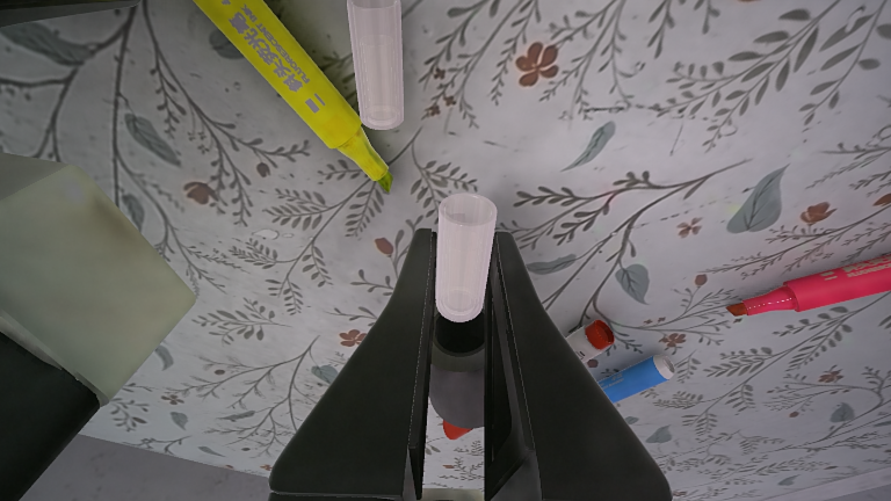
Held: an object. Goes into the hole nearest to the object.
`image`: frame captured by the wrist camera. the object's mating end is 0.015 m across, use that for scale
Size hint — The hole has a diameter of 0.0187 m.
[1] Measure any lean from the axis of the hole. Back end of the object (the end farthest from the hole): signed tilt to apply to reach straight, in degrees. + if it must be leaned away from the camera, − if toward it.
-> -4°

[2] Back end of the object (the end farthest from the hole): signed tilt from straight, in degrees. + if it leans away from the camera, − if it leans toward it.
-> 4°

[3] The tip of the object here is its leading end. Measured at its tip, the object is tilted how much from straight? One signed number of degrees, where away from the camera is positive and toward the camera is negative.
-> -4°

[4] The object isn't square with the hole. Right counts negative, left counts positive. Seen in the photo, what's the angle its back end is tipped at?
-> -9°

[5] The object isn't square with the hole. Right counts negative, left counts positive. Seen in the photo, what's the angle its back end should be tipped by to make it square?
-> 9°

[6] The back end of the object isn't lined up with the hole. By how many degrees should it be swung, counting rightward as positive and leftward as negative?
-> -9°
